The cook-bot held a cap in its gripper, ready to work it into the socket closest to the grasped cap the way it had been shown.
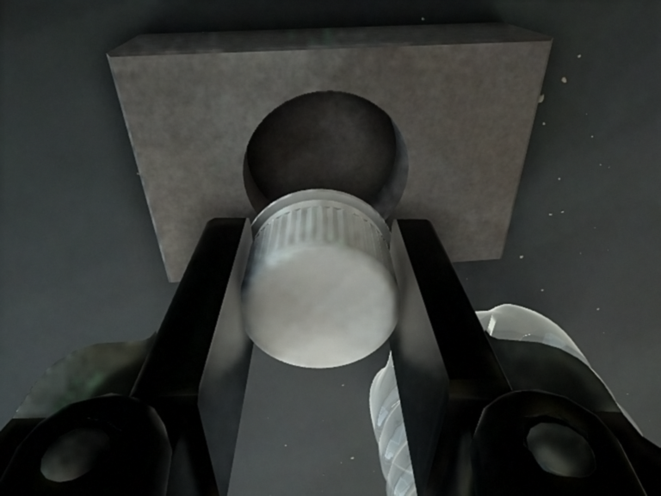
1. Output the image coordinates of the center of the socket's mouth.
(327,176)

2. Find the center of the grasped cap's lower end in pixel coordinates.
(319,254)

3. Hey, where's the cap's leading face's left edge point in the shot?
(246,264)

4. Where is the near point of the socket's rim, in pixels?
(314,91)

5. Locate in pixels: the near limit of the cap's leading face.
(307,188)

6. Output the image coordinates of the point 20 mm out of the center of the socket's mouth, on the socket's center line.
(340,236)

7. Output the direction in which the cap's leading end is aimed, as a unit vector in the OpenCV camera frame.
[-0.02, -0.55, 0.83]

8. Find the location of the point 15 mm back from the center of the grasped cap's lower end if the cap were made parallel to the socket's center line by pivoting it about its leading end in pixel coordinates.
(326,308)

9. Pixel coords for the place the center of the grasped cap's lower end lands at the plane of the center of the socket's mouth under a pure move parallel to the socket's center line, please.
(318,245)

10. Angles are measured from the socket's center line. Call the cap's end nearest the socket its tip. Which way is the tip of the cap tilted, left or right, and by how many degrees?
Right, 4.1 degrees

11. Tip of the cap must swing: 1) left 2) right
1

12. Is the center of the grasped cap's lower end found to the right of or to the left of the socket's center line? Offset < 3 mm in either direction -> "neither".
left

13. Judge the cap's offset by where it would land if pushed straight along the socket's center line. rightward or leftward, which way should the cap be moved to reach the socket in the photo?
rightward

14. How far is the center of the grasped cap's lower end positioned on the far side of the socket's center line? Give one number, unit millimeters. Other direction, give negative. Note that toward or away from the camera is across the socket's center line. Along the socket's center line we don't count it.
+14

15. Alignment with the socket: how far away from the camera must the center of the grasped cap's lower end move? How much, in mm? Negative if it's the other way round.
-14
